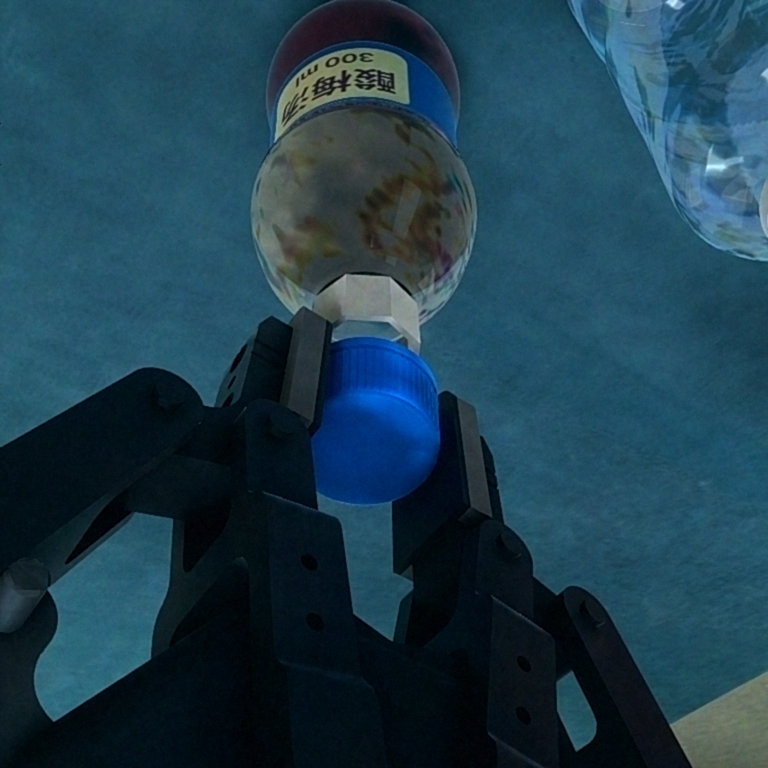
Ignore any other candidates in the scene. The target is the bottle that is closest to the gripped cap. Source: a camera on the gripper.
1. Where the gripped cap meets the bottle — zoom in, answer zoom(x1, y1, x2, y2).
zoom(230, 290, 450, 510)
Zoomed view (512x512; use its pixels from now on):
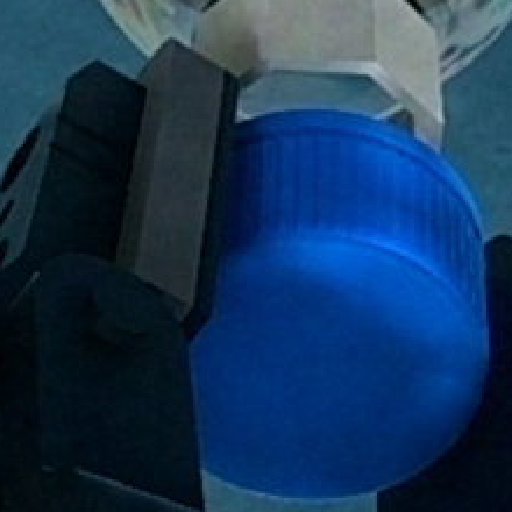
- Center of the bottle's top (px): (313, 158)
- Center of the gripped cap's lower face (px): (313, 250)
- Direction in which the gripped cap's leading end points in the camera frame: [-0.01, -0.58, 0.82]
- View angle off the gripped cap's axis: 36°
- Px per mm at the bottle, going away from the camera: 8.2
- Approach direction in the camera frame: [-0.02, -0.67, 0.75]
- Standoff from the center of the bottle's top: 11.0 mm
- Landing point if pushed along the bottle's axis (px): (313, 171)
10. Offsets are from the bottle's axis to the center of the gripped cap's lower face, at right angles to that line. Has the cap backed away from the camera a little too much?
Yes
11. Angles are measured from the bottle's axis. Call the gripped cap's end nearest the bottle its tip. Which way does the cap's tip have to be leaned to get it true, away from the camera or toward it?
Toward
